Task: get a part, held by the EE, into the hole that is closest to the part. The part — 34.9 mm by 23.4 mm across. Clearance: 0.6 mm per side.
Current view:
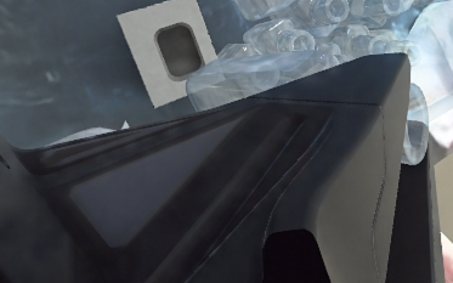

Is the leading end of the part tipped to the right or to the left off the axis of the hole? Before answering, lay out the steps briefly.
Leading end at x=216, y=100
50 mm back along its center line: x=305, y=110
If it were straight, that would be at x=243, y=137
The difference has a component of 67.7 px to the right
At about 3.26 px/mm, that's 67.7 / 3.26 = 20.8 mm
Its tail end leans asin(20.8 / 50) = 25° that way, so its leading end points to the left
=> Left
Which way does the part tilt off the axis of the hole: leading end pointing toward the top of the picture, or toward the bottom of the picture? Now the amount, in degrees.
5 degrees down
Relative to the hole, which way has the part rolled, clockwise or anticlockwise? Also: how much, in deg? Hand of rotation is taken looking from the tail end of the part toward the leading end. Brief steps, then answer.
Across its leading end, its midline runs from x=200, y=67 to x=232, y=131
Matched to the hole, that would run from x=204, y=65 to x=228, y=134
So it's rolled about 7° anticlockwise
=> 7 degrees anticlockwise
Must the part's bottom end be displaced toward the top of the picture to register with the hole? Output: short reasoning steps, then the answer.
Leading end at x=216, y=100, hole at x=180, y=52
Gap along the axis ≈ 59.8 mm
Pushed straight in, it lands at x=203, y=82
Its miss has a component of 31.2 px toward the bottom of the picture
Scale that way ≈ 1.53 px/mm
Offset = 31.2 / 1.53 = 20.4 mm
=> Yes
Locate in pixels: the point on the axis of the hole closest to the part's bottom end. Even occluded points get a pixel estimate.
x=181, y=55
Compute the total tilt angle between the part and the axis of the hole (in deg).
25
